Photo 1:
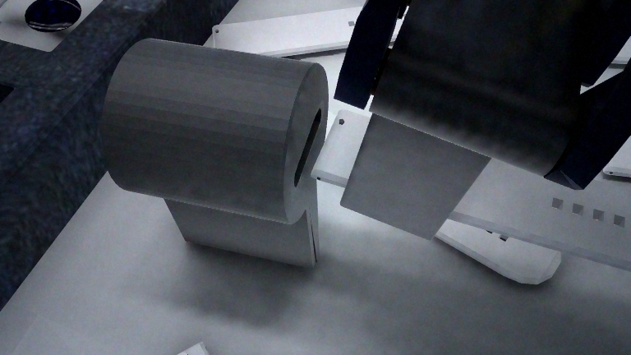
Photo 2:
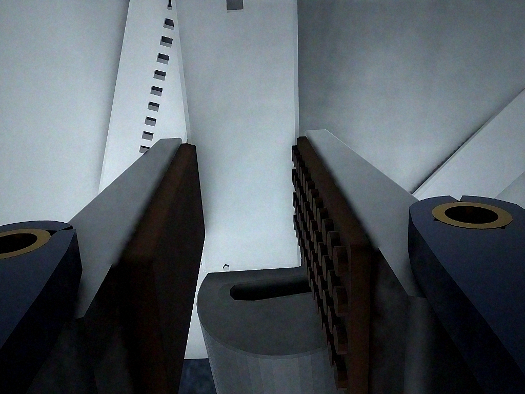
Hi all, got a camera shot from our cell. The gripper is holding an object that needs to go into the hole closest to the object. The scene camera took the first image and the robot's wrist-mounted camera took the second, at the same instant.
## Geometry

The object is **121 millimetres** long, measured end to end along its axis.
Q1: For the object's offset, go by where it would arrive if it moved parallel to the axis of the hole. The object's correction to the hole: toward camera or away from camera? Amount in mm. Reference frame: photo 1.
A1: Toward camera, 8 mm.
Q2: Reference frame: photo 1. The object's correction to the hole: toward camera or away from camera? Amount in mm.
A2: Toward camera, 8 mm.
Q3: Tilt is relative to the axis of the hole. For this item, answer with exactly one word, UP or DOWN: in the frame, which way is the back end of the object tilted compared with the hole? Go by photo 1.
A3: DOWN
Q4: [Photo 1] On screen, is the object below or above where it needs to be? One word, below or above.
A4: above
